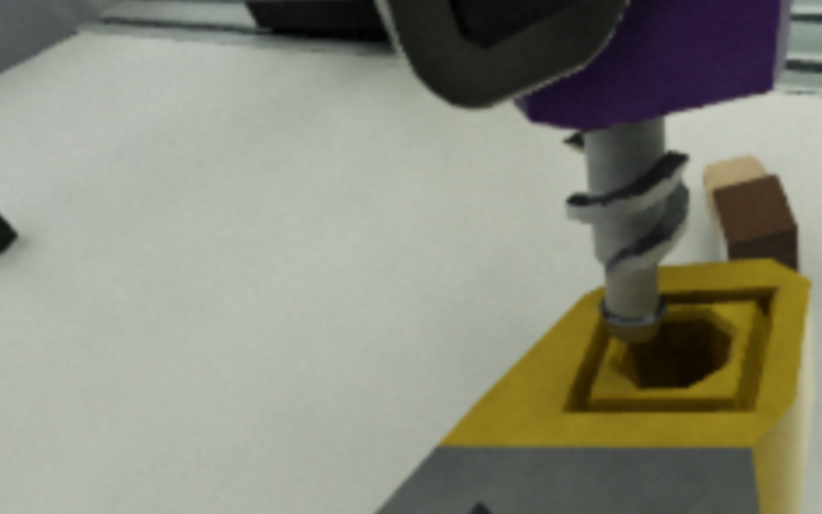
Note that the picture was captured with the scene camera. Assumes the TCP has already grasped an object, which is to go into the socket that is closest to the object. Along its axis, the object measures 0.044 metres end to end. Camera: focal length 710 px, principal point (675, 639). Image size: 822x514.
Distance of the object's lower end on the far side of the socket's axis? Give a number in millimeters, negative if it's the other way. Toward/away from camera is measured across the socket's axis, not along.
1.2
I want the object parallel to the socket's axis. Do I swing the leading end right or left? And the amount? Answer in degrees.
right, 11 degrees
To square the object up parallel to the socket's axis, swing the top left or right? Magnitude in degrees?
left, 11 degrees
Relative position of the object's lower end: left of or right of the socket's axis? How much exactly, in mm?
left, 3.8 mm
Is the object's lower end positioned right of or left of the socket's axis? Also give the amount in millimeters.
left, 3.8 mm
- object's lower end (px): (634, 331)
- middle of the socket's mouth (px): (674, 347)
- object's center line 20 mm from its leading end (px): (623, 110)
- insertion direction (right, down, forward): [0.18, 0.53, 0.83]
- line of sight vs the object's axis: 57 degrees
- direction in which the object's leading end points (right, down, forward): [0.00, 0.55, 0.84]
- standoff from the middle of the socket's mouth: 2.3 mm
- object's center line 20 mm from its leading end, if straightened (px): (578, 116)
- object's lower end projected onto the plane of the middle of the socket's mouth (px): (639, 350)
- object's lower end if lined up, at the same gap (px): (670, 328)
